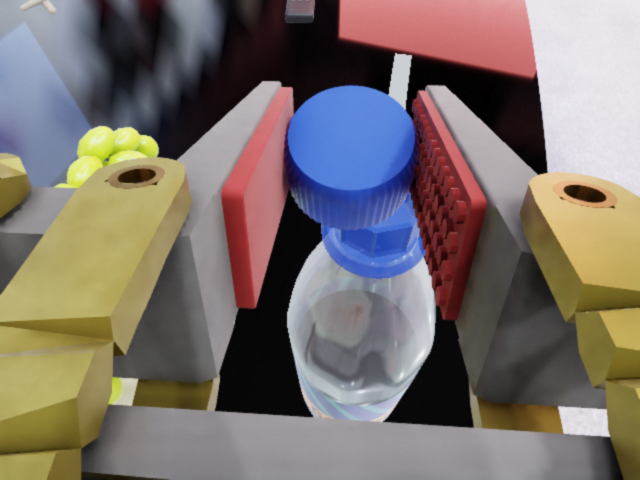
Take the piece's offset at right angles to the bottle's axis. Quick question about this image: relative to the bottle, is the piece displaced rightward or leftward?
It's displaced leftward.
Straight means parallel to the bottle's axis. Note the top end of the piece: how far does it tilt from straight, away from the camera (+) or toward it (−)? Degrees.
-9°
